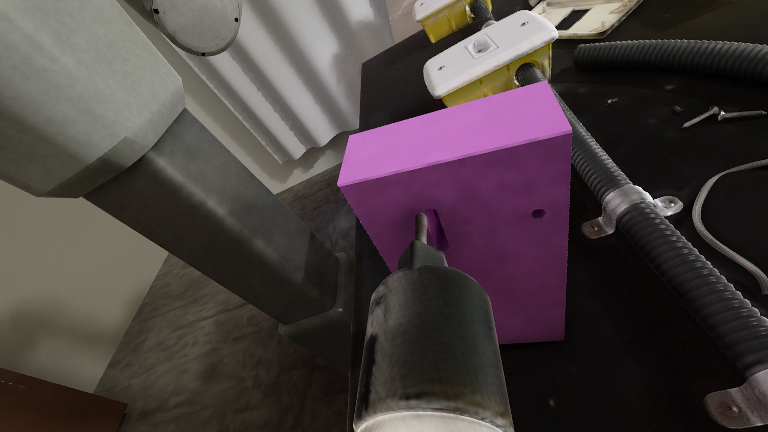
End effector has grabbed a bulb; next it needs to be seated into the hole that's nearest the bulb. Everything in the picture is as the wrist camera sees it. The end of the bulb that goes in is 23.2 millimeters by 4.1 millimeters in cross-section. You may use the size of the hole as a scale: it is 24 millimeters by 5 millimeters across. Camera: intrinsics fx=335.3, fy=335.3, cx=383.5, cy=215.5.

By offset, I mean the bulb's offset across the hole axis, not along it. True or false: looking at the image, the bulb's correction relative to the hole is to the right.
True
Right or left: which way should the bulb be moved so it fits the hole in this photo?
right
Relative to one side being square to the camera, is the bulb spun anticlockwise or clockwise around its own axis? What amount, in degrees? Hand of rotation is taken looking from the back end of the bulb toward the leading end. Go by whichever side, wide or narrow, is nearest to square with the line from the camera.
Anticlockwise, 14°
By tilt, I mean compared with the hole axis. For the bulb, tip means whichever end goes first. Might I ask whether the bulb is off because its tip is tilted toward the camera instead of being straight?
No
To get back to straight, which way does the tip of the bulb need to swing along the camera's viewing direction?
Toward the camera
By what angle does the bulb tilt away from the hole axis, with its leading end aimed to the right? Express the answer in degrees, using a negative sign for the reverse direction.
-1
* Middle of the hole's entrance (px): (436,231)
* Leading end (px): (428,236)
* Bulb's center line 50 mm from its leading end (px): (431,378)
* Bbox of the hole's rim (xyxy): [422, 208, 449, 251]
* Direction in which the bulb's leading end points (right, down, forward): [0.08, -0.63, 0.77]
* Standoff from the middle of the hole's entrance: 2 mm
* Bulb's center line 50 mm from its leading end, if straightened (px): (430,390)
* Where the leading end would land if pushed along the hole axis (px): (428,232)
